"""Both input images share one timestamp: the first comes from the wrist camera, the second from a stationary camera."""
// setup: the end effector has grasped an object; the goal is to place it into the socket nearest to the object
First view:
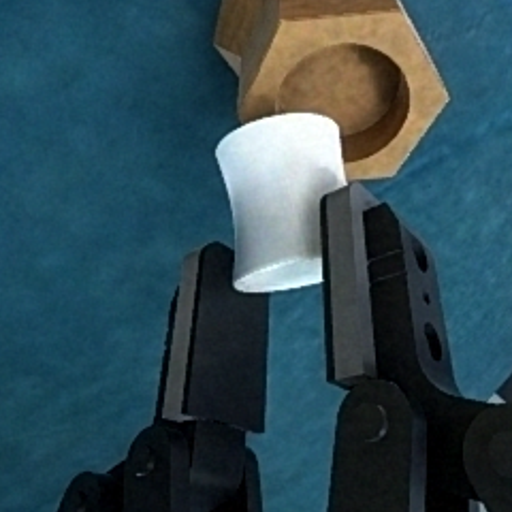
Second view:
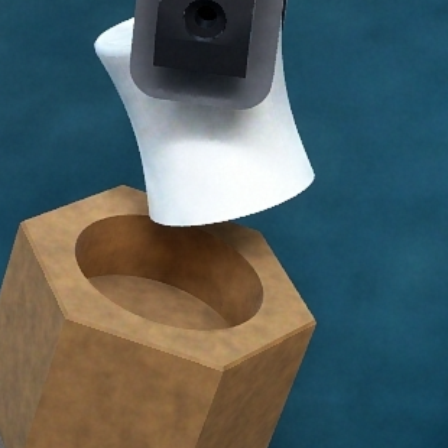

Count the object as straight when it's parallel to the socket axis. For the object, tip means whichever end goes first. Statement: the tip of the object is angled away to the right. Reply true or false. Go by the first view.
false

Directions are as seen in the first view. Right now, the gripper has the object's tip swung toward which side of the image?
Left

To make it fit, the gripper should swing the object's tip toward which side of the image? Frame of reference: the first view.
Right

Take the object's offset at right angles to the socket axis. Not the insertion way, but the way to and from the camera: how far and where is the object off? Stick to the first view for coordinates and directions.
2.2 mm too far from the camera

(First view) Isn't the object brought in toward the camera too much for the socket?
No

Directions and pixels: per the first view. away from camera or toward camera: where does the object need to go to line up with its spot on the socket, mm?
toward camera, 2.2 mm

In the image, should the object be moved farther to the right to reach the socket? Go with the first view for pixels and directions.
Yes

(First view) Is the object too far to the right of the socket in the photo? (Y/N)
N

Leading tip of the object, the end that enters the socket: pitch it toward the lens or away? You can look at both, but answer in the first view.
Away

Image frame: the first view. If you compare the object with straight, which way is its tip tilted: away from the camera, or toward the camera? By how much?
Toward the camera, 33 degrees

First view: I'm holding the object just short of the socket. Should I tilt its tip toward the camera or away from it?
Away from the camera.
